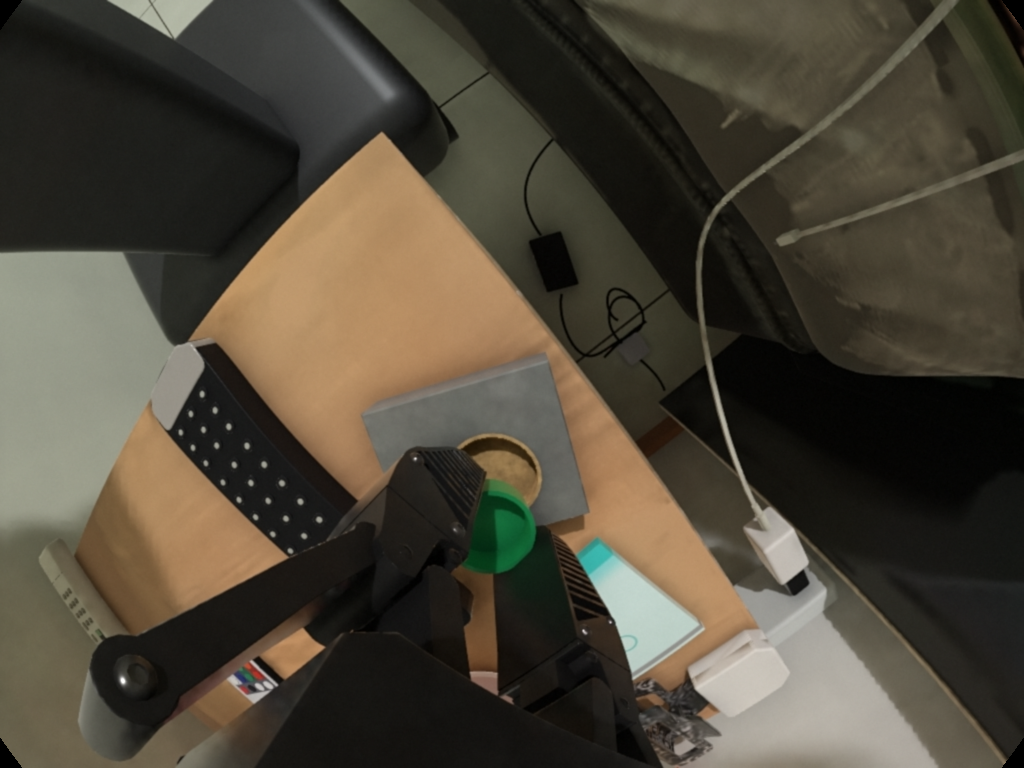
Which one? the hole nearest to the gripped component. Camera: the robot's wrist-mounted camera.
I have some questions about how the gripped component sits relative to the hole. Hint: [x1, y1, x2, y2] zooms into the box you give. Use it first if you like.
[360, 450, 620, 710]
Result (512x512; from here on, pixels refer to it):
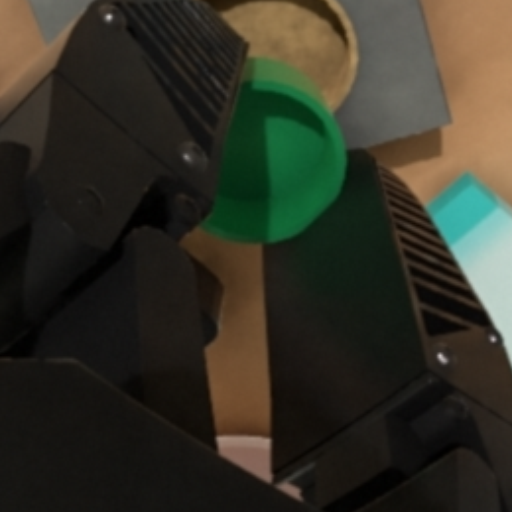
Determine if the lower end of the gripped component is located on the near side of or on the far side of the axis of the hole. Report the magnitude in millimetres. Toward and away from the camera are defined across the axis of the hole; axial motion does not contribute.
12 mm to the far side
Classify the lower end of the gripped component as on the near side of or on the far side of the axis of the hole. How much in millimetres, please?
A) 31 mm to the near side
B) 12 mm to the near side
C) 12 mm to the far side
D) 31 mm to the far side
C
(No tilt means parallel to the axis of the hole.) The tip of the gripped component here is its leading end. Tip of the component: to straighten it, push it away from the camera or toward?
Toward
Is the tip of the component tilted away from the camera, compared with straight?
Yes
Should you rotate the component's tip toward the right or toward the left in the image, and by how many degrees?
Toward the right, 7°
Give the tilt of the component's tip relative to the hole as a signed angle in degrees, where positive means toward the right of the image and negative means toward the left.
-7°
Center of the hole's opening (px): (262, 56)
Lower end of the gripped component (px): (250, 132)
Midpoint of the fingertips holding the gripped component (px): (257, 130)
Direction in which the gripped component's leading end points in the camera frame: [-0.11, -0.07, 0.99]
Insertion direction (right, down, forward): [0.03, -0.21, 0.98]
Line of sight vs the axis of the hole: 25°
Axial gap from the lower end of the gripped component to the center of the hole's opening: 7 mm
